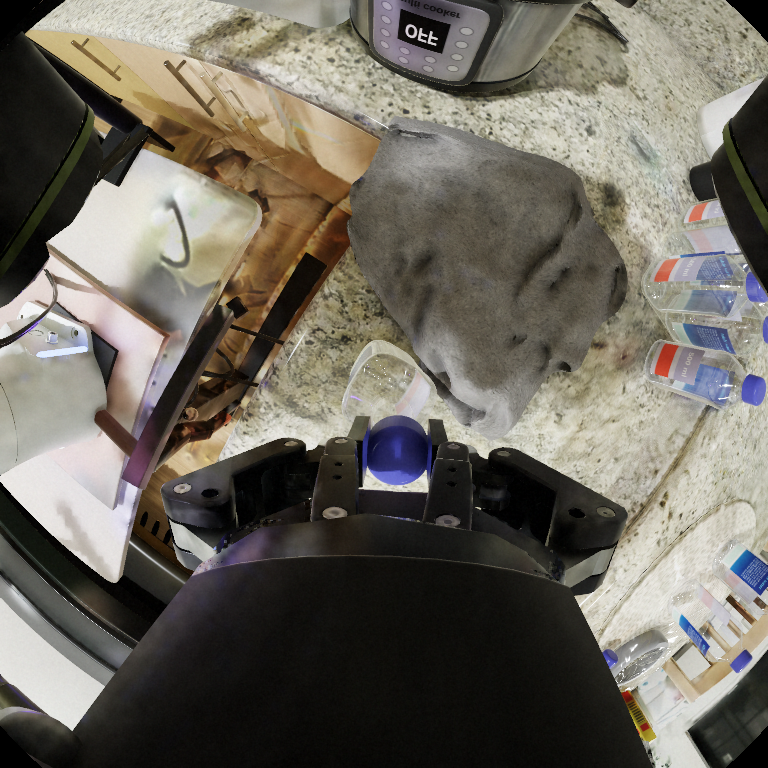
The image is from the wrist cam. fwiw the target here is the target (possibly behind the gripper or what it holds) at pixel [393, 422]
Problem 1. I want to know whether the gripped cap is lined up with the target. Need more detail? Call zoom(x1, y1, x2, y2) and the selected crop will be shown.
zoom(330, 380, 440, 490)
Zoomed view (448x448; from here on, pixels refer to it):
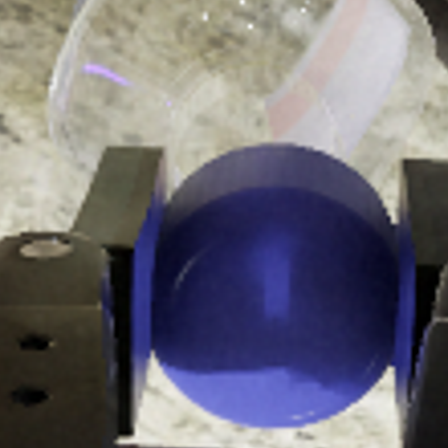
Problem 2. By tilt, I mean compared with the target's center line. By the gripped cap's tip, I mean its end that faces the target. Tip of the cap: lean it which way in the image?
Left
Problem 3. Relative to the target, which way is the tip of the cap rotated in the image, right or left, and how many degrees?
Right, 4.5 degrees
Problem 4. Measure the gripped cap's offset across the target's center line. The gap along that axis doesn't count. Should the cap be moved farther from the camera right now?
No
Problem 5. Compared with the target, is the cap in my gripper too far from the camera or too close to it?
It's too far from the camera.
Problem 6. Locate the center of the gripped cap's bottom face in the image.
x=275, y=260
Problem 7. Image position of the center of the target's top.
x=260, y=172
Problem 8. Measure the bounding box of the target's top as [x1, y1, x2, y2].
[173, 88, 346, 252]
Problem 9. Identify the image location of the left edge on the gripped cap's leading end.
x=154, y=280
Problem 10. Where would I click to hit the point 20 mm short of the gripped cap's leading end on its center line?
x=273, y=325
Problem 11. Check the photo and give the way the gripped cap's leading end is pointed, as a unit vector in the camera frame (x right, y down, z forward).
[0.05, -0.20, 0.98]
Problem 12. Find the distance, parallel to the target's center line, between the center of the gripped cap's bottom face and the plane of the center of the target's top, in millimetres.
30 mm
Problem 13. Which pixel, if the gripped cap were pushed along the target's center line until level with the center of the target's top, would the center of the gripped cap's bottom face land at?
x=260, y=183
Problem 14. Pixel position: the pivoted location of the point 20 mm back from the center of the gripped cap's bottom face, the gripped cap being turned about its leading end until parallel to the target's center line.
x=288, y=325
